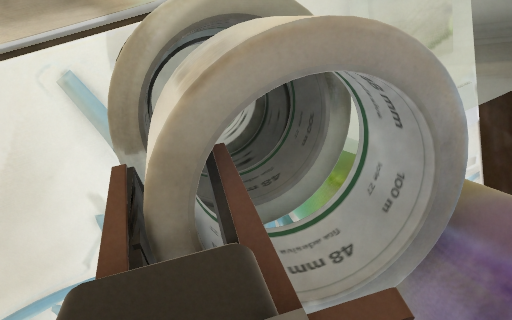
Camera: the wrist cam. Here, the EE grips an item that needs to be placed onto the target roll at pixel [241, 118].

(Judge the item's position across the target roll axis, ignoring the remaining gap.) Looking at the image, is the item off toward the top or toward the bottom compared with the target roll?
It's off toward the bottom of the image.

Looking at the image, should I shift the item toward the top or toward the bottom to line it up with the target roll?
Shift it toward the top of the image.

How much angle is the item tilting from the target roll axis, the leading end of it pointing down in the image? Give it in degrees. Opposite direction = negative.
-6

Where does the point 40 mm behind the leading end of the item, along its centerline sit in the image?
[315, 192]

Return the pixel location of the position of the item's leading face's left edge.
[148, 158]

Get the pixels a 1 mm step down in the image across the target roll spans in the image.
2.3

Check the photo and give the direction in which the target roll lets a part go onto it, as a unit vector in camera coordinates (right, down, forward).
[-0.26, -0.27, 0.93]

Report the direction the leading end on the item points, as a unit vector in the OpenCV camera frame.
[-0.25, -0.37, 0.89]

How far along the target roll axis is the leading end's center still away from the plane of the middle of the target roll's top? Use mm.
10.3 mm

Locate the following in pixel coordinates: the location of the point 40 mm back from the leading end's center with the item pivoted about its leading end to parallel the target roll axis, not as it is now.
[316, 180]

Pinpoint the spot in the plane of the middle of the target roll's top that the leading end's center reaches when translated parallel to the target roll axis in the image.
[269, 144]
